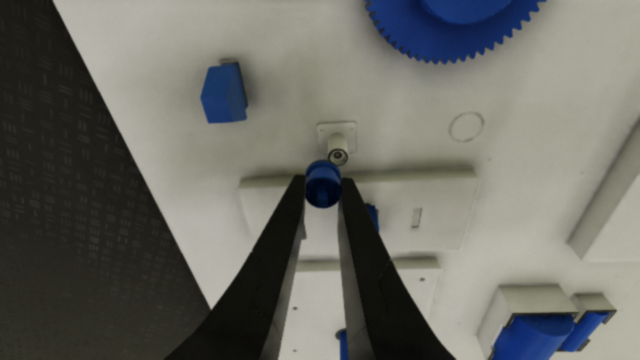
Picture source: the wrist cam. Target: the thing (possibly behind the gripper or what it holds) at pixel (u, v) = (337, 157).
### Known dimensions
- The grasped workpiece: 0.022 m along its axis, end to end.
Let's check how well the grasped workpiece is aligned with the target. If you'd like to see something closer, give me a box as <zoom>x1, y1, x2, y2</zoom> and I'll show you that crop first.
<zoom>260, 110, 380, 230</zoom>
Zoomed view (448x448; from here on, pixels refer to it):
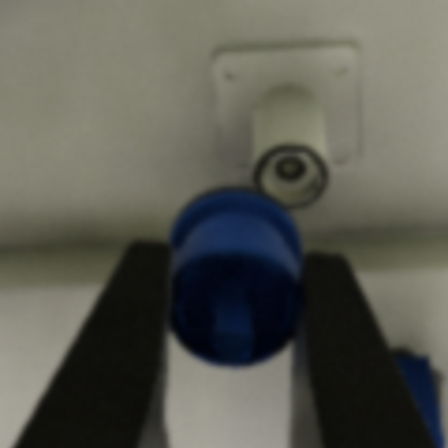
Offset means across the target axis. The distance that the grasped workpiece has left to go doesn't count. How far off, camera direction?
4.5 mm too far from the camera.
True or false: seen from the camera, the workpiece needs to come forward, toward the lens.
True
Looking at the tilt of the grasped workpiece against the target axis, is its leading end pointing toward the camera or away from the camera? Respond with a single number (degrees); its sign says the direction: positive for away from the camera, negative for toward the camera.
10
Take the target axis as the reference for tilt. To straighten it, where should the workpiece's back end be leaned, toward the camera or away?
It should be leaned away from the camera.
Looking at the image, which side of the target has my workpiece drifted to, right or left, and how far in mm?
Left, 6.3 mm
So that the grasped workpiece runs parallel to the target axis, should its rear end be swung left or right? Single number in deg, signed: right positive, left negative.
-1
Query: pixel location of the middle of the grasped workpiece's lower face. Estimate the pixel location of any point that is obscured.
(234, 246)
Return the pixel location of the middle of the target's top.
(291, 178)
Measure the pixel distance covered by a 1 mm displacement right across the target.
8.9
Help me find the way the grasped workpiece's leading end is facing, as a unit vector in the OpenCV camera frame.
[0.01, -0.43, 0.90]
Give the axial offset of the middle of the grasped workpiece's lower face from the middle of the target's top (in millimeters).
6.8
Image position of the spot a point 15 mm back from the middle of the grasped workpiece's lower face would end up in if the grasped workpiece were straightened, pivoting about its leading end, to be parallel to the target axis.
(231, 333)
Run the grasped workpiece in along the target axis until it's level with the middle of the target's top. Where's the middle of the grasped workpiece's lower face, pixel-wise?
(235, 212)
